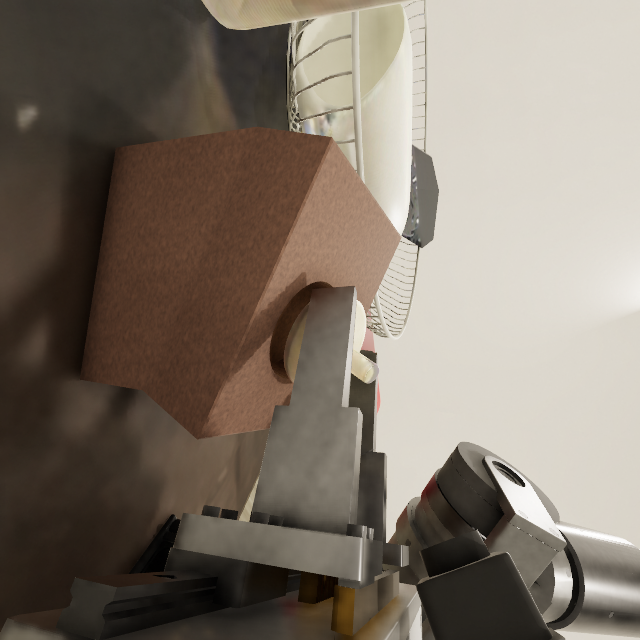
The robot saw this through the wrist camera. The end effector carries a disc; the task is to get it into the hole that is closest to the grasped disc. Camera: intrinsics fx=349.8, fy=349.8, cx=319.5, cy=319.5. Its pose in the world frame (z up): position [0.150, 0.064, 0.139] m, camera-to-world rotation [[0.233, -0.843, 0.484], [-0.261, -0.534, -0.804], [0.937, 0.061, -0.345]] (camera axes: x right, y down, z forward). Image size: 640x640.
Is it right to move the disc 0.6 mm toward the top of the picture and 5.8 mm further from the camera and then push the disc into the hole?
Not yet. That move goes the wrong way. Shift the disc 0.6 mm toward the top of the picture and 5.8 mm nearer to the camera. Then push it straight in.

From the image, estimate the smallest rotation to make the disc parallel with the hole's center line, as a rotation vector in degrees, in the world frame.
[1, -1, 0]

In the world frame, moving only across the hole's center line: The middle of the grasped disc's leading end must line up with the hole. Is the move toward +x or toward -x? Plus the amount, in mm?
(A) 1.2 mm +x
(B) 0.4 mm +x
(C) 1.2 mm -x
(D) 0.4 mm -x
C

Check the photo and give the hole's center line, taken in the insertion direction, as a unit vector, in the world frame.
[0.38, 0.00, -0.93]

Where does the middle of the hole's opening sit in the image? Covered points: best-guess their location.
(307, 331)

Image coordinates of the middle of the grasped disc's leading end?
(316, 337)

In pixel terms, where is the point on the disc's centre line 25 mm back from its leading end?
(367, 362)

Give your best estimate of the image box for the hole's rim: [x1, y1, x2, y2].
[269, 281, 338, 378]

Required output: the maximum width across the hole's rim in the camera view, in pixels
106 px

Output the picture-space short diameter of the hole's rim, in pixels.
55 px

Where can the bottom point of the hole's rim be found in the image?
(283, 378)

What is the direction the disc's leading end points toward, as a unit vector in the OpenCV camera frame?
[-0.78, -0.35, 0.51]

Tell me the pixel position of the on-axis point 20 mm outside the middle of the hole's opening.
(347, 352)

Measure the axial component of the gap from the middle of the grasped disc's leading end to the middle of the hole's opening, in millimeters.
1.9 mm

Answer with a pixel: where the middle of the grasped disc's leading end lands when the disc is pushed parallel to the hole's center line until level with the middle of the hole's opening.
(312, 335)

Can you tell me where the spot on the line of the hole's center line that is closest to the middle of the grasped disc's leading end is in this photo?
(310, 333)

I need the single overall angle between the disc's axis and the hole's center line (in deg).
1.3°
